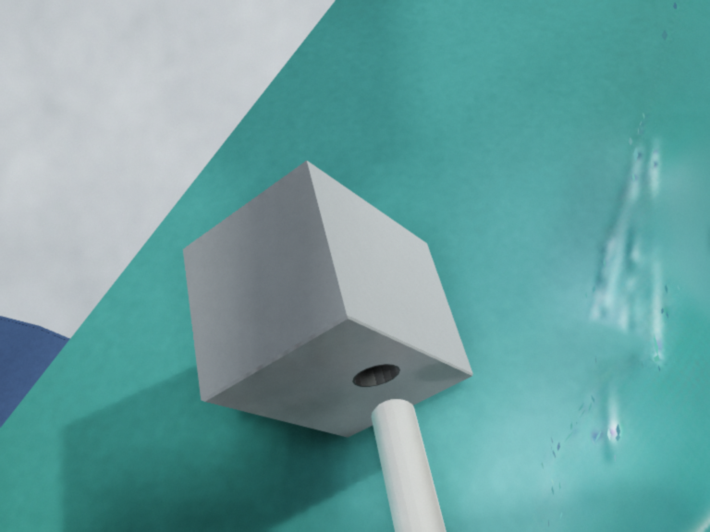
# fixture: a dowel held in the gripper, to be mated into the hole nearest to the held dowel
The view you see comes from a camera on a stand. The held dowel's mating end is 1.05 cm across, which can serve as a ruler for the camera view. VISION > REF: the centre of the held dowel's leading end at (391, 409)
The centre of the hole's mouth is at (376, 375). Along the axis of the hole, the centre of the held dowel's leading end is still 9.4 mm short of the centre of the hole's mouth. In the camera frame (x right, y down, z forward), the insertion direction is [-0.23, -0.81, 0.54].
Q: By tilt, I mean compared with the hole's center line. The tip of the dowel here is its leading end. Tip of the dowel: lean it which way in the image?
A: Left
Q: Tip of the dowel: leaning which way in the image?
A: Right
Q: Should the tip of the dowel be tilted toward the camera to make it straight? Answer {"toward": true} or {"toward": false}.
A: {"toward": true}
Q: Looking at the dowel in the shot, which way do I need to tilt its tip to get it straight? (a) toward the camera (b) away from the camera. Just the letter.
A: a
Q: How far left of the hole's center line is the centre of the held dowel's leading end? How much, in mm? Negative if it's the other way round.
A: -1.5
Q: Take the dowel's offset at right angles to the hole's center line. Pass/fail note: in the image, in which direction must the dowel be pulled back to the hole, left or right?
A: Left
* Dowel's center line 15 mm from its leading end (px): (404, 464)
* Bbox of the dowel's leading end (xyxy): [370, 396, 413, 421]
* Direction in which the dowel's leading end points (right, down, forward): [-0.16, -0.70, 0.69]
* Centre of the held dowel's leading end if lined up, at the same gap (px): (385, 410)
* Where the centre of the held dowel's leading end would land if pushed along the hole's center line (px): (382, 374)
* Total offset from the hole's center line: 1.6 mm
